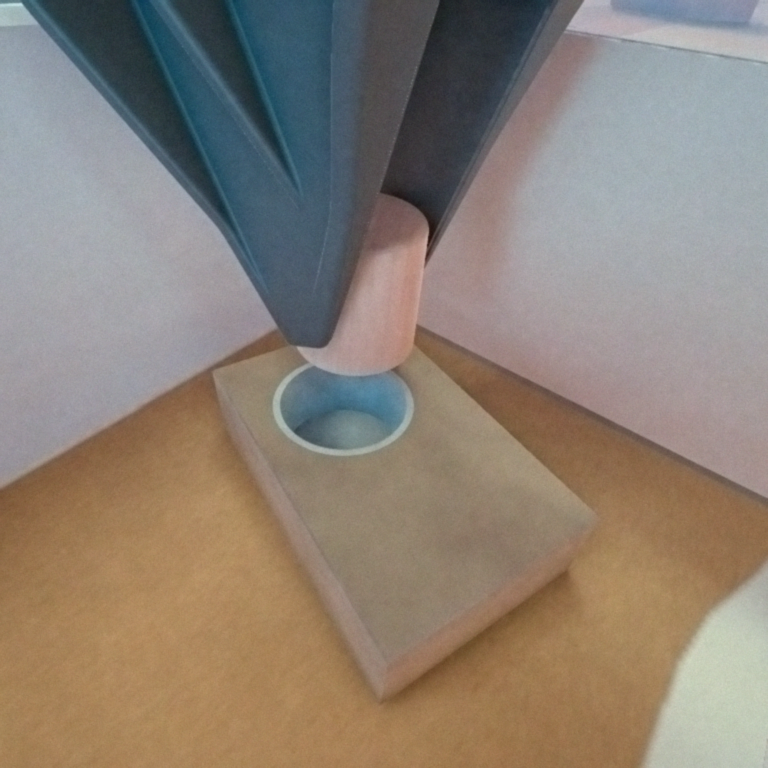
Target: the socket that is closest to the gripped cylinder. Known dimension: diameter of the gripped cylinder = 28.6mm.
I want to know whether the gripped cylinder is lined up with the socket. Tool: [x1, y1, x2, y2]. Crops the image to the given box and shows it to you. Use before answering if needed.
[160, 210, 460, 510]
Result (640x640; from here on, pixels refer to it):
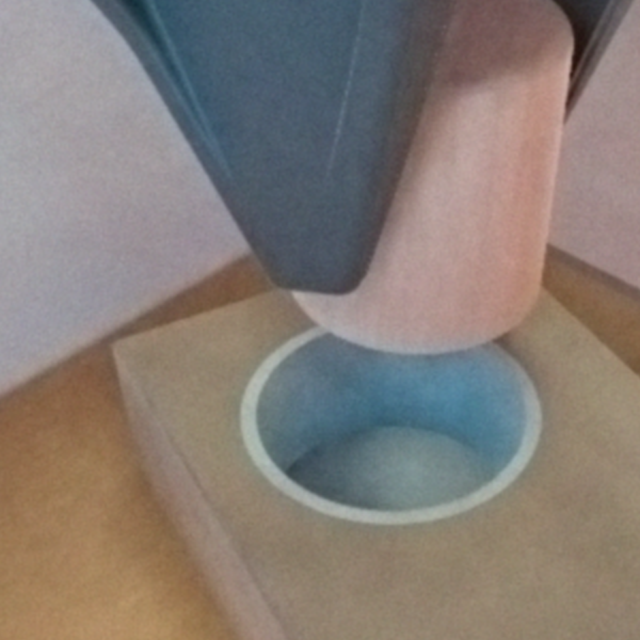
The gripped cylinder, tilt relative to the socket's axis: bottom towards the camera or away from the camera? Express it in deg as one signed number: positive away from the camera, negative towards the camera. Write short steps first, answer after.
If it were straight, the gripped cylinder would be seen about 53° from end-on
It's seen about 52° from end-on
Its back end leans 53 - 52 = 1° towards the camera, so its bottom points away from the camera
Answer: 1
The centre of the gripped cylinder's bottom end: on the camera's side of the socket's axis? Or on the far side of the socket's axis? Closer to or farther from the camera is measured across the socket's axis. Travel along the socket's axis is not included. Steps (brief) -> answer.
Bottom at (415, 269), socket at (392, 408)
Gap along the axis ≈ 11.0 mm
Pushed straight in, it lands at (413, 342)
Its miss has a component of 65.4 px away from the camera
Scale that way ≈ 5.79 px/mm
Offset = 65.4 / 5.79 = 11.3 mm
Answer: Far side
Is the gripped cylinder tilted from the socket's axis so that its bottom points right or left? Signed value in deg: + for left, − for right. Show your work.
Bottom at (415, 269)
10 mm back along its center line: (418, 196)
If it were straight, that would be at (417, 195)
The difference has a component of 0.2 px right
At about 9.33 px/mm, that's 0.2 / 9.33 = 0.0 mm
Its back end leans asin(0.0 / 10) = 0° that way
Answer: 0
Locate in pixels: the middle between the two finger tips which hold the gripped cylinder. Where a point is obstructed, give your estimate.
(424, 221)
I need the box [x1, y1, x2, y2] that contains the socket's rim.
[256, 322, 525, 511]
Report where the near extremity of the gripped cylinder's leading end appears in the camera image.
(414, 354)
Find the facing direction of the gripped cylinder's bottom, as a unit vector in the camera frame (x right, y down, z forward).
[-0.07, 0.73, 0.68]
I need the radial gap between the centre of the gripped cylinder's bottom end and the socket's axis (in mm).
11.5
